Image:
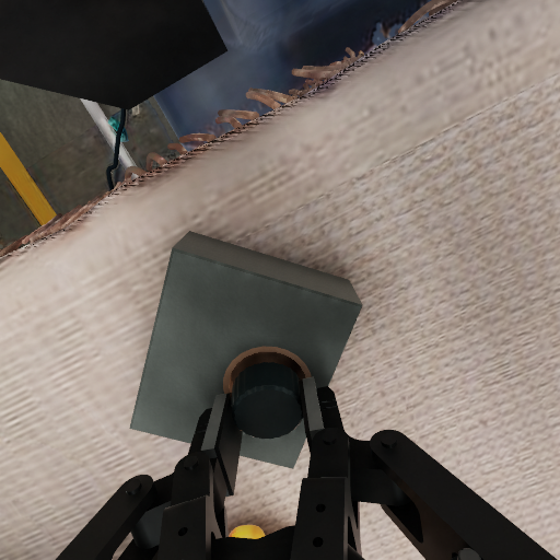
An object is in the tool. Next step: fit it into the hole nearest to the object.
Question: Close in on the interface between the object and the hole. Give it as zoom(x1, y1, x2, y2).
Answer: zoom(200, 300, 370, 470)
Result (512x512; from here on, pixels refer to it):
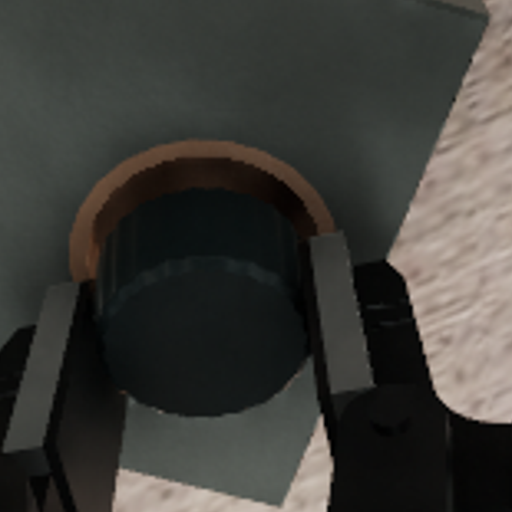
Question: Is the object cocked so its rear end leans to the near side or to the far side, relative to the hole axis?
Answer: Far side
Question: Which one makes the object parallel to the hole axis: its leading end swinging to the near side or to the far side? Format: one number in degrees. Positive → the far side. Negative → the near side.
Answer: 8
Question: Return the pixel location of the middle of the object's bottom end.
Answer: (202,269)
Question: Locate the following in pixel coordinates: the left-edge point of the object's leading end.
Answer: (96,270)
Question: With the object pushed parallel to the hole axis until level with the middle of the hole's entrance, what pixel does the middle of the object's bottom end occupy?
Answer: (203,256)
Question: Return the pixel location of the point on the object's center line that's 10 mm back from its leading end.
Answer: (204,319)
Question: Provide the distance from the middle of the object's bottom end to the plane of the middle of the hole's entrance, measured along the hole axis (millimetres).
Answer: 3
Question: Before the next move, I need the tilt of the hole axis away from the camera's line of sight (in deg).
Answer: 34
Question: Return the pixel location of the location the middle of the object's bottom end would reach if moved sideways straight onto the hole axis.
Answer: (203,271)
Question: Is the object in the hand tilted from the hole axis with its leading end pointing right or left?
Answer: Left
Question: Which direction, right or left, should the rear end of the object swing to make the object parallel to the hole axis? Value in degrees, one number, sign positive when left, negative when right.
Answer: 3
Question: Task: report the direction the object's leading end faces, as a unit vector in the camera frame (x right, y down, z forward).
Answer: [-0.05, -0.46, 0.89]
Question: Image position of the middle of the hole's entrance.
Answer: (204,258)
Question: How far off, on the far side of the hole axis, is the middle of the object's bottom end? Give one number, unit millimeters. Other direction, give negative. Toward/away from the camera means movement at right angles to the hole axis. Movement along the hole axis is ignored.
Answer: 0
